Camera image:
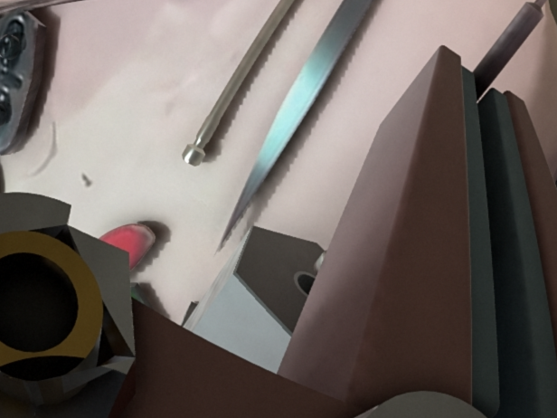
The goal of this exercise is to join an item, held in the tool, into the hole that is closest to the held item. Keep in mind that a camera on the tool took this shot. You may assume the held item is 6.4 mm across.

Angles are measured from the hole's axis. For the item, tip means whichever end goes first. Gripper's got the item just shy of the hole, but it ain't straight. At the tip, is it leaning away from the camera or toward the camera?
Away
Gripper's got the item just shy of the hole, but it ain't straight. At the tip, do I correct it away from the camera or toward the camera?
Toward
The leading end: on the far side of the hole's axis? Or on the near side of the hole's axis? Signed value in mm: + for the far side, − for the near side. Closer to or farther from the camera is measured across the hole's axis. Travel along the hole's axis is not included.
0
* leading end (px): (324, 273)
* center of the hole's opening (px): (311, 286)
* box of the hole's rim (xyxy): [297, 274, 326, 299]
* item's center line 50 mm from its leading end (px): (462, 103)
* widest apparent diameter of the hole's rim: 34 px
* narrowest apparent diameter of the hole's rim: 17 px
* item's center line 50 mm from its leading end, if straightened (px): (465, 98)
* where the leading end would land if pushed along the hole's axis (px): (313, 287)
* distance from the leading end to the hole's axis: 0 mm
